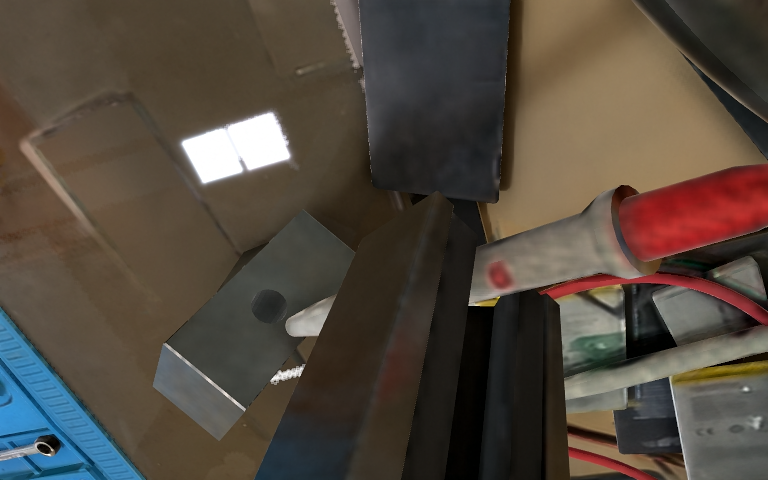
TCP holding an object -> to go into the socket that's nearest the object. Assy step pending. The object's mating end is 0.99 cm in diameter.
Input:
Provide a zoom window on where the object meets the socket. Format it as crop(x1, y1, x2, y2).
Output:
crop(190, 270, 350, 430)
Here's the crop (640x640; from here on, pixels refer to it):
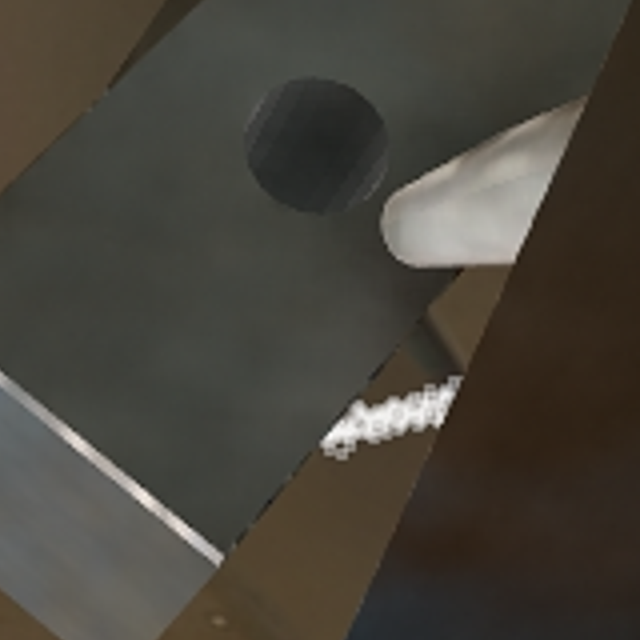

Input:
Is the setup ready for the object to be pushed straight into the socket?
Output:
No. Tilt the object's back end 14.2° to the left and 10.0° toward the top of the picture, pivoting on its leading end. Shift the object 8 mm to the left and 6 mm toward the top of the picture. Then guide it straight in.

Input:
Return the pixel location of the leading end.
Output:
[417, 225]

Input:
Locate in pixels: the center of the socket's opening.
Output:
[317, 145]

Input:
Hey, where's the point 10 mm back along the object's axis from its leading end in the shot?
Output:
[486, 206]

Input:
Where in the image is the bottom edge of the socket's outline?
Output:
[309, 213]

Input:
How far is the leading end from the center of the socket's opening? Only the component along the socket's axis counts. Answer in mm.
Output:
2 mm

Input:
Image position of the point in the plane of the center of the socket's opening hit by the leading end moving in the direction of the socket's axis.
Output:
[409, 236]
